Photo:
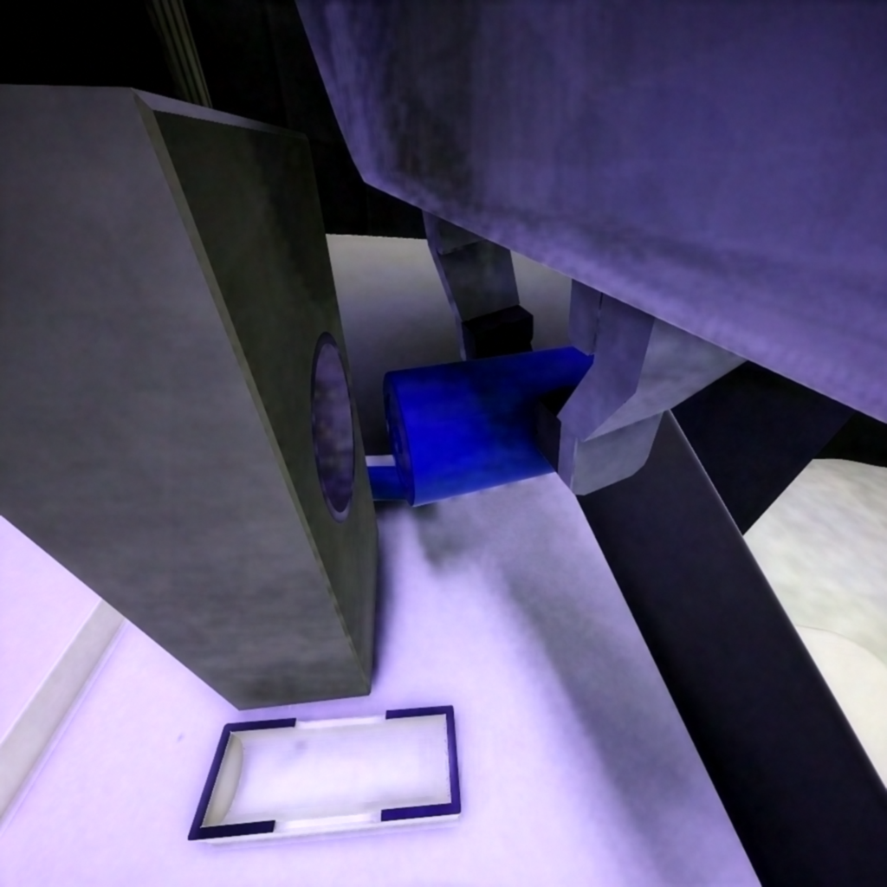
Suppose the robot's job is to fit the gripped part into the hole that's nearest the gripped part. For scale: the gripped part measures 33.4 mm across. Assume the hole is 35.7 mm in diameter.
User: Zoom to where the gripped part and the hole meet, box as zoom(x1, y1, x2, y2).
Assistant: zoom(210, 250, 590, 630)
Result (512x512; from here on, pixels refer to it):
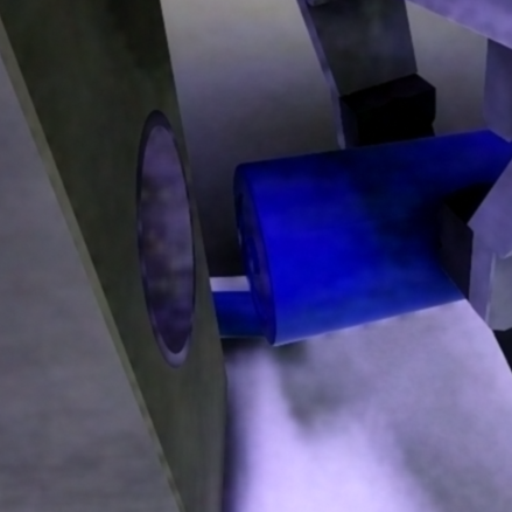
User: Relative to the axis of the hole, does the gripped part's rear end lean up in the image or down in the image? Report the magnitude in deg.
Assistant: up, 7.4°
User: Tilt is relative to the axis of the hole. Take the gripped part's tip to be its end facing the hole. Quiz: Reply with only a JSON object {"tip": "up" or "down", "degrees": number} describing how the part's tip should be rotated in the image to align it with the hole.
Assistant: {"tip": "up", "degrees": 7.4}
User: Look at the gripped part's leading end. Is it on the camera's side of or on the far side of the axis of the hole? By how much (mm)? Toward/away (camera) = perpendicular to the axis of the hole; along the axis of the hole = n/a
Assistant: far side, 9.2 mm
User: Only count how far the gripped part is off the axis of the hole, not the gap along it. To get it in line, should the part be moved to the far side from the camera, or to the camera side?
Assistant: To the camera side, 9.2 mm.
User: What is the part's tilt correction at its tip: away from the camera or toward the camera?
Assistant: The tip needs 10.3° away from the camera.
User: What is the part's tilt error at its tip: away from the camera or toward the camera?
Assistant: The tip is off by 10.3° toward the camera.
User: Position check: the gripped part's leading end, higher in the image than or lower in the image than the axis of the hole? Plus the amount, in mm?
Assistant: lower, 3.5 mm
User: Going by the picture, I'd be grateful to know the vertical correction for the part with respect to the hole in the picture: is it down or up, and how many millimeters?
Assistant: Up, 3.5 mm
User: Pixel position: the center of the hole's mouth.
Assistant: (173, 241)
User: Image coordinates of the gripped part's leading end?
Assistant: (249, 257)
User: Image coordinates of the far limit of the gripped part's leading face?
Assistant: (240, 258)
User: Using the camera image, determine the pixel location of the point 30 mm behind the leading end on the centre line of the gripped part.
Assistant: (397, 228)
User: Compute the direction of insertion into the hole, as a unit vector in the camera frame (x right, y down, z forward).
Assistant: [-0.99, 0.06, -0.08]
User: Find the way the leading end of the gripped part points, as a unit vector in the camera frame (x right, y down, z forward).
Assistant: [-0.95, 0.19, -0.25]
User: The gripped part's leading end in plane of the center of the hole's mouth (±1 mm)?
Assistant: no
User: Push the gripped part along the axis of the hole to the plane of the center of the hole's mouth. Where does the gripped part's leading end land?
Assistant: (185, 261)
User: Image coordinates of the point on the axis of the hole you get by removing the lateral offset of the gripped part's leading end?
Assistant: (245, 237)
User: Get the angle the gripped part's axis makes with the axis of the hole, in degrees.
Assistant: 12.7°
